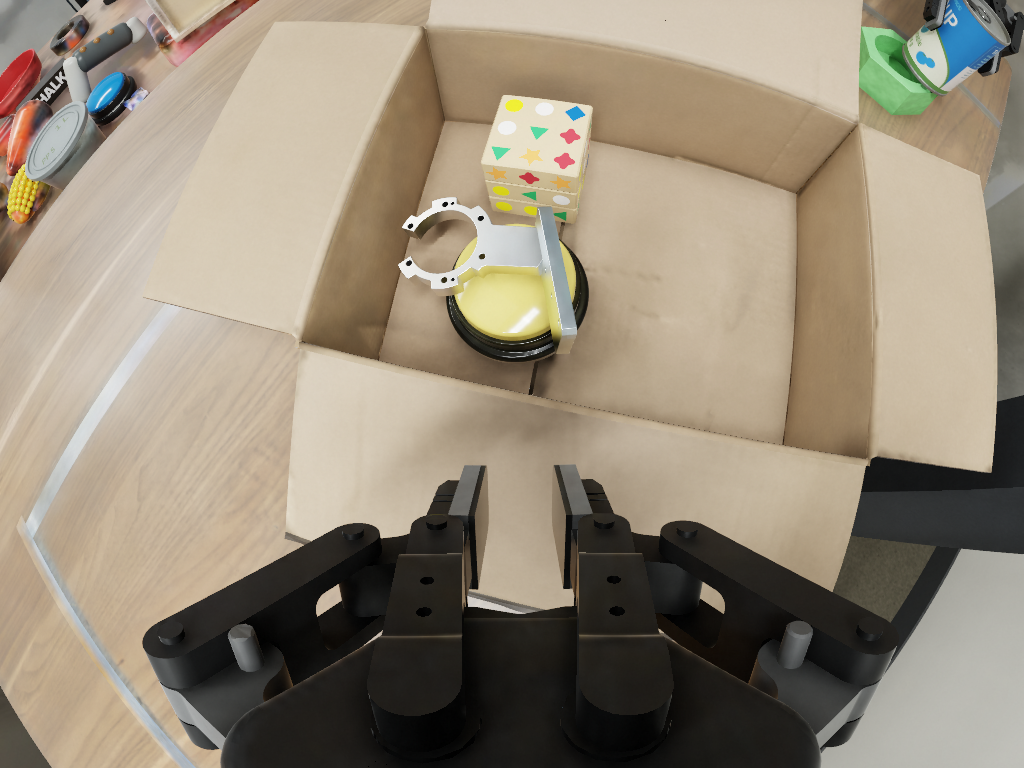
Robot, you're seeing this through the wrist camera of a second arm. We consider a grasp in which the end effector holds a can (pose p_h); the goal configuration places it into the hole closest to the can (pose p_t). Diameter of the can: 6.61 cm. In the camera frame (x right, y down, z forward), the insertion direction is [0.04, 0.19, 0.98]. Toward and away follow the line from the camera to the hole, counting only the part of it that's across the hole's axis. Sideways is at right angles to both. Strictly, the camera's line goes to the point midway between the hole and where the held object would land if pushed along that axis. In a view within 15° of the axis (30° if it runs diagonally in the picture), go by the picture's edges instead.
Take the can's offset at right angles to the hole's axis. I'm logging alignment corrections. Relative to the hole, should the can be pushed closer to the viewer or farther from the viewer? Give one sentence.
It should be pushed closer to the viewer.
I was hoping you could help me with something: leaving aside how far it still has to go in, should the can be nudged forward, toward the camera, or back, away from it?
forward
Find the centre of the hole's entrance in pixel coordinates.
(901, 58)
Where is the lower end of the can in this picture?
(925, 69)
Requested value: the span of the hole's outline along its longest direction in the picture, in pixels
67
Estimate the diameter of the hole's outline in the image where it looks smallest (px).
26
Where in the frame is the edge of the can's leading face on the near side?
(917, 79)
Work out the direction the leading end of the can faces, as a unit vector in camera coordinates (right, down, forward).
[-0.05, 0.11, 0.99]
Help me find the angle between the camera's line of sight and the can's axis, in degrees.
65
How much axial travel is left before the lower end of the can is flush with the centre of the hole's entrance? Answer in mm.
5 mm
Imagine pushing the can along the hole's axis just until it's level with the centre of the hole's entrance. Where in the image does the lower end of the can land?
(923, 72)
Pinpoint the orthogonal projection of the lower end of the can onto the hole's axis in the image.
(903, 55)
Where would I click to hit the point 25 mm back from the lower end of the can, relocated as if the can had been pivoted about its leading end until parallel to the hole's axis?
(937, 54)
